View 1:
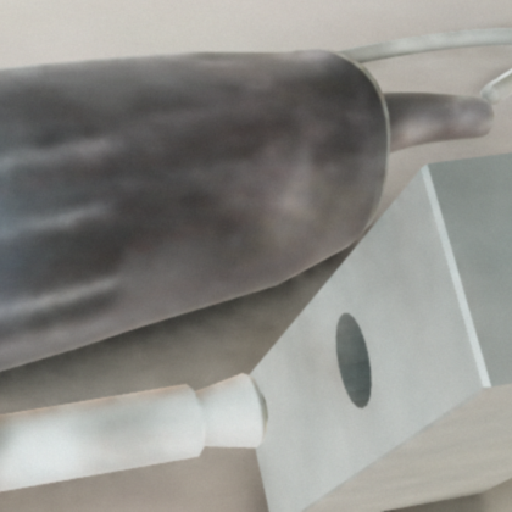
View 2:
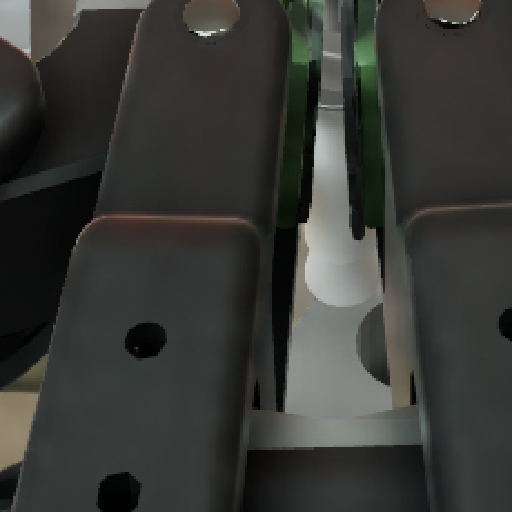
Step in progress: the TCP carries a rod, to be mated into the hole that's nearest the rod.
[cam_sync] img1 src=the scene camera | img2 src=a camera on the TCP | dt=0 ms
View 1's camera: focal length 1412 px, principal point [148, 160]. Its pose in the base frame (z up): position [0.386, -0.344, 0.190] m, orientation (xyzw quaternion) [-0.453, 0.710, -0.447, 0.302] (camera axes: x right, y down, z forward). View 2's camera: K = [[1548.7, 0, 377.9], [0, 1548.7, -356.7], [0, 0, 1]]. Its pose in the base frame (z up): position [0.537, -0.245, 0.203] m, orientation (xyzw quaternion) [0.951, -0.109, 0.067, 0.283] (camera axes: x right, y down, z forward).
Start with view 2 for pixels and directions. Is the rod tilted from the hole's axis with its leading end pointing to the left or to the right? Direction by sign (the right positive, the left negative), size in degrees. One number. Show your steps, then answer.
Leading end at [343, 281]
30 mm back along its center line: [340, 120]
If it were straight, that would be at [341, 121]
The difference has a component of 0.7 px to the left
At about 8.48 px/mm, that's 0.7 / 8.48 = 0.1 mm
Its tail end leans asin(0.1 / 30) = 0° that way
So: 0
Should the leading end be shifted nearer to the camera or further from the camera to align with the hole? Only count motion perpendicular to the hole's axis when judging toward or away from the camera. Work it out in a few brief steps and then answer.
View 2: leading end at [343, 281], hole at [406, 342]
View 1: leading end at [263, 408], hole at [353, 360]
Let g be the gap along the axis, d the offset away from view 2's camera, and s the offset to the right in view 2
s ≈ -8.3 mm
In view 2 it looks 6.8 mm out along the axis: 0.55 g + 0.83 d + 0.03 s = 6.8
In view 1 it looks 13.0 mm out along the axis: 0.95 g + 0.23 d + 0.23 s = 13.0
Solving: g = 16.2 mm, d = -2.3 mm
So: Further
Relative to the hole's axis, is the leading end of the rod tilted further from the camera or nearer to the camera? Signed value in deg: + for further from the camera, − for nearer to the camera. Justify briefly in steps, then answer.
If it were straight, the rod would be seen about 35° from end-on
It's seen about 36° from end-on
Its tail end leans 36 - 35 = 1° further from the camera, so its leading end points nearer to the camera
So: -1
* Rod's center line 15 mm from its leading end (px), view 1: [154, 426]
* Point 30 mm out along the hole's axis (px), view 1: [148, 393]
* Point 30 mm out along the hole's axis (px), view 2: [409, 196]
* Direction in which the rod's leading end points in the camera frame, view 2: [0.00, 0.85, 0.53]
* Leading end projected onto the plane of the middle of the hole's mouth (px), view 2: [344, 357]
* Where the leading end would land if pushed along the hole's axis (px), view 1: [376, 389]
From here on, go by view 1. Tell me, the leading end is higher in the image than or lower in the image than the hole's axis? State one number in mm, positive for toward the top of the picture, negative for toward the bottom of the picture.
-4.4
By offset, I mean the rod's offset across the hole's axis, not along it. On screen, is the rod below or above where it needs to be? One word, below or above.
below
